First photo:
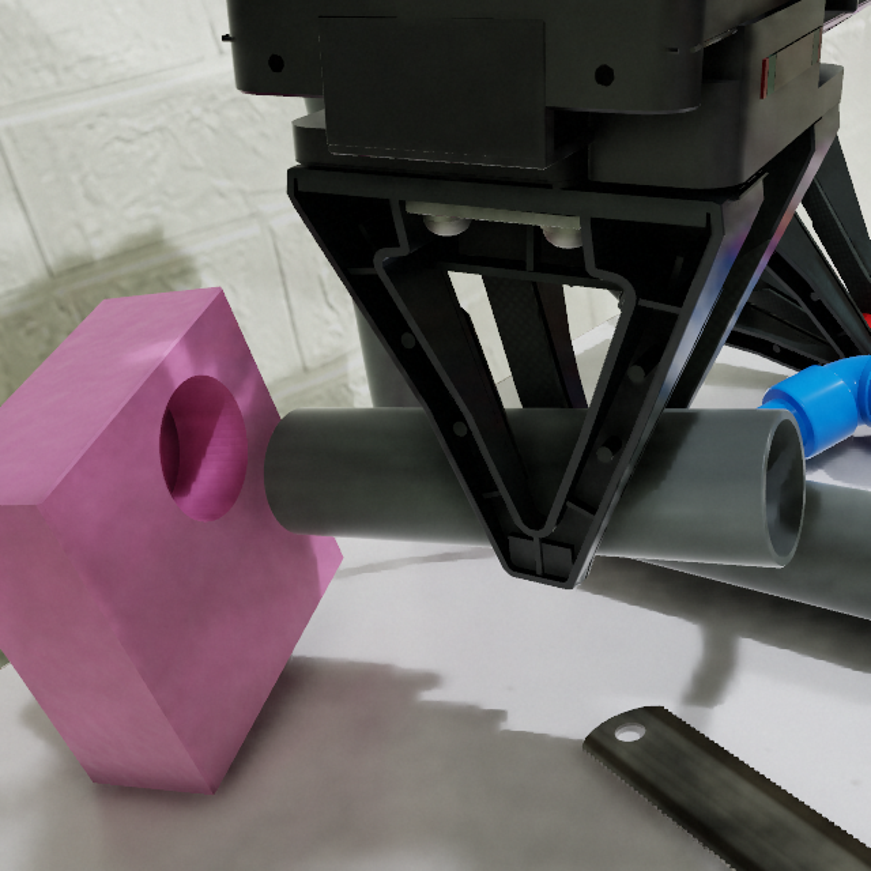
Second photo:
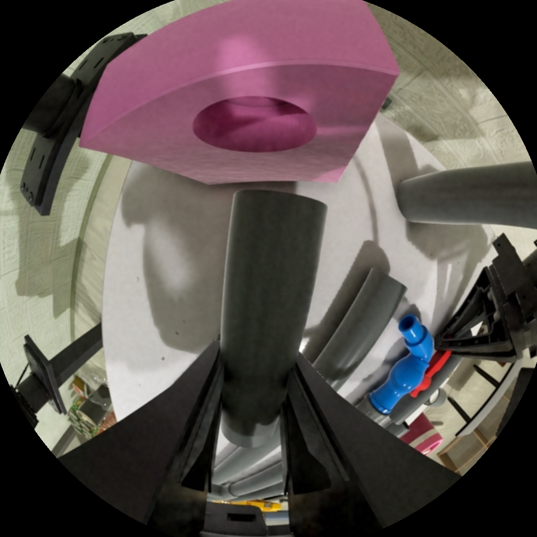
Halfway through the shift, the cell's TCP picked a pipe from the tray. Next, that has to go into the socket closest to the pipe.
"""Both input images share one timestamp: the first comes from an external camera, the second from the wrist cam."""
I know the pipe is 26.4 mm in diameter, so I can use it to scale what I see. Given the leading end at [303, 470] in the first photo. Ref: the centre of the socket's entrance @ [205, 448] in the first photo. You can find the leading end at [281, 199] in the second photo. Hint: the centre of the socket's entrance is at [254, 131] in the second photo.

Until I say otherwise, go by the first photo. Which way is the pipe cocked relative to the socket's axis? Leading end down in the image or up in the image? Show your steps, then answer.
Leading end at [303, 470]
50 mm back along its center line: [517, 478]
If it were straight, that would be at [527, 463]
The difference has a component of 14.5 px down in the image
At about 5.31 px/mm, that's 14.5 / 5.31 = 2.7 mm
Its tail end leans asin(2.7 / 50) = 3° that way, so its leading end points up in the image
Answer: Up

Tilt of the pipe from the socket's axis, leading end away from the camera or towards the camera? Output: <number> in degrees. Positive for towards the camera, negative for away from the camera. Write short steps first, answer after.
If it were straight, the pipe would be seen about 58° from end-on
It's seen about 53° from end-on
Its tail end leans 58 - 53 = 5° towards the camera, so its leading end points away from the camera
Answer: -5

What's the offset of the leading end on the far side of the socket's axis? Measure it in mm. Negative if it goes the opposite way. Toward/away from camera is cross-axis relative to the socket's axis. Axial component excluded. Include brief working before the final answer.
The first photo: leading end at [303, 470], socket at [205, 448]
The second photo: leading end at [281, 199], socket at [254, 131]
Let g be the gap along the axis, d the offset away from the first photo's camera, and s the offset downward in the first photo
s ≈ 5.4 mm
In the first photo it looks 19.6 mm out along the axis: 0.81 g + 0.59 d - 0.01 s = 19.6
In the second photo it looks 8.3 mm across the axis (right is positive): 0.94 d - 0.35 s = 8.3
Solving: g = 16.4 mm, d = 10.8 mm
Answer: 10.8
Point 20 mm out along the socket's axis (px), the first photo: [288, 444]
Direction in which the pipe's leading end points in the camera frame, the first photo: [-0.86, -0.01, 0.52]
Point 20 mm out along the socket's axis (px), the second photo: [251, 208]
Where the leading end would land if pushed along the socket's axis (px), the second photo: [282, 146]
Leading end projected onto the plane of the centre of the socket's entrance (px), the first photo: [237, 473]

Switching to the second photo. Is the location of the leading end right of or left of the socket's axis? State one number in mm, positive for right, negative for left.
7.5
